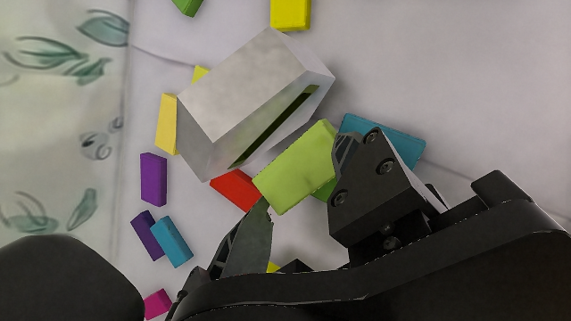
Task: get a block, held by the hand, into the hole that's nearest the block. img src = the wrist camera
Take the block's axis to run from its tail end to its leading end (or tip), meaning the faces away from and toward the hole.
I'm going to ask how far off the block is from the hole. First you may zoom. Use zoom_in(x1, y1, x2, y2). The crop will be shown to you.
zoom_in(160, 50, 330, 220)
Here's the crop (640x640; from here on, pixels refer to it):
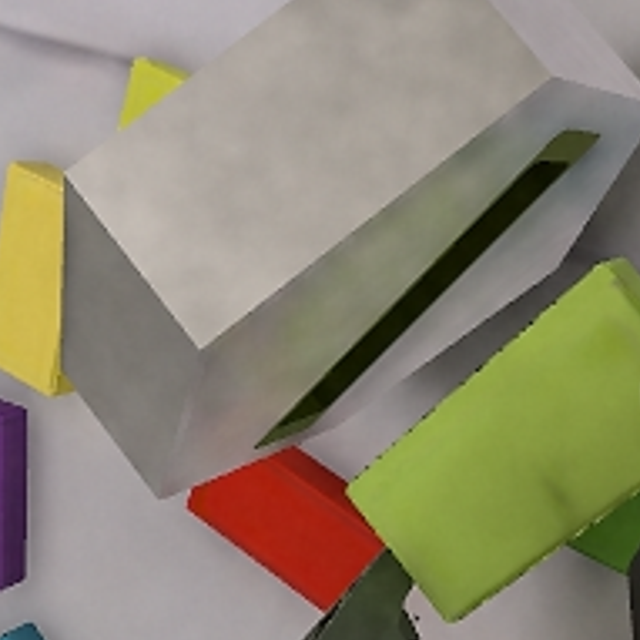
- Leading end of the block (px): [474, 377]
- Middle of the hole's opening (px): [415, 302]
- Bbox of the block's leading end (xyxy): [339, 252, 623, 489]
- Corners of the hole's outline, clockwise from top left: [535, 160], [572, 162], [324, 410], [273, 430]
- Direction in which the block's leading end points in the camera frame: [-0.62, -0.78, 0.08]
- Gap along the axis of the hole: 15.3 mm
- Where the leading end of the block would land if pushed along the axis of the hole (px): [417, 306]
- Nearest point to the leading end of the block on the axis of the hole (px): [473, 374]

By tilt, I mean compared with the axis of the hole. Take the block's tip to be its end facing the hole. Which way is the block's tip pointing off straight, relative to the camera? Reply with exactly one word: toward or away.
toward

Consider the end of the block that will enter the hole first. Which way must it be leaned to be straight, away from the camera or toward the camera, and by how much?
Away from the camera, 2°

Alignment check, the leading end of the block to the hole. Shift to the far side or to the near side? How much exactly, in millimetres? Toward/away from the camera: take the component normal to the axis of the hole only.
Unclear from this view: somewhere between 6.0 mm to the near side and 5.0 mm to the far side. A closer look or another angle would help.

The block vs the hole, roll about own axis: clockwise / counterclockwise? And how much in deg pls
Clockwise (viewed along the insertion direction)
Clockwise, 1°
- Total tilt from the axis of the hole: 2°
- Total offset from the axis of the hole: 2.9 mm
